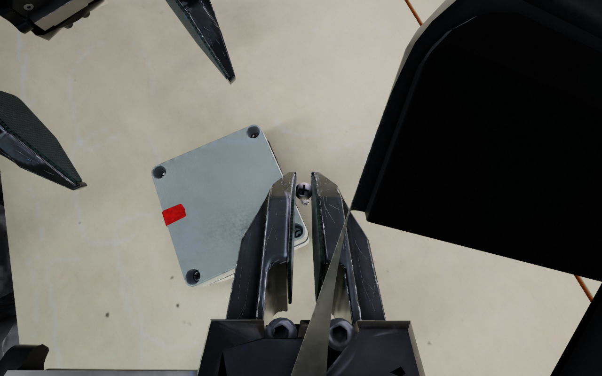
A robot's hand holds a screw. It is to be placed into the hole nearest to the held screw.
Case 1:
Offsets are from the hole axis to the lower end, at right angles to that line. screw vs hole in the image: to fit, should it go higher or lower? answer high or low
low
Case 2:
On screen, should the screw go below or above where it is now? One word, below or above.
below
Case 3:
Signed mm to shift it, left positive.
6.8 mm
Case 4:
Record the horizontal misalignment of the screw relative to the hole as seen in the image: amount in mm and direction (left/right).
6.8 mm right
